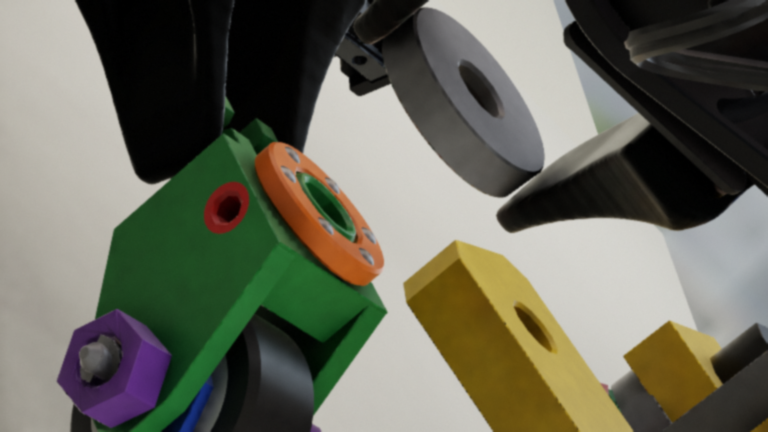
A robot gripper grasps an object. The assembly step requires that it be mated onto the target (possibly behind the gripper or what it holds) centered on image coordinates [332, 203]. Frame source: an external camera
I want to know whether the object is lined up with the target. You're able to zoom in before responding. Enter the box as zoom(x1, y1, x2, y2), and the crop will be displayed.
zoom(220, 30, 570, 380)
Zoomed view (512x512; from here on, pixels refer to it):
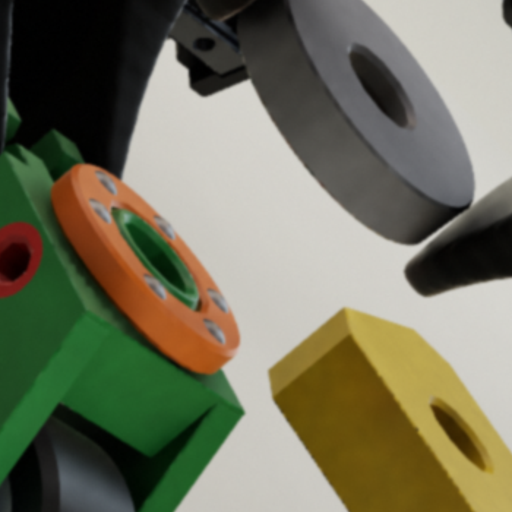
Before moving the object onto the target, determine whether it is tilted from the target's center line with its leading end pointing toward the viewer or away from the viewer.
Away
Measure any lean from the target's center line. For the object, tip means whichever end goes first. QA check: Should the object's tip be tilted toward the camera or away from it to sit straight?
The tip should be tilted 8° toward the camera.
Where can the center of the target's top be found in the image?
(164, 253)
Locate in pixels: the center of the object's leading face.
(331, 124)
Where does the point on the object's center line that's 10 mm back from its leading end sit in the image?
(380, 88)
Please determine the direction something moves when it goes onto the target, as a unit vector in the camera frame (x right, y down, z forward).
[-0.74, 0.63, 0.22]
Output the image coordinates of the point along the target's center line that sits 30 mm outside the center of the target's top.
(303, 134)
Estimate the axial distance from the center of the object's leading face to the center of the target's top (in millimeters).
35
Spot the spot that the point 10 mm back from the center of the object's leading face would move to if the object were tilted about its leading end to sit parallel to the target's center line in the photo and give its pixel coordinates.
(379, 83)
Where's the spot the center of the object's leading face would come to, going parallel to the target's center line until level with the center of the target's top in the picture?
(169, 262)
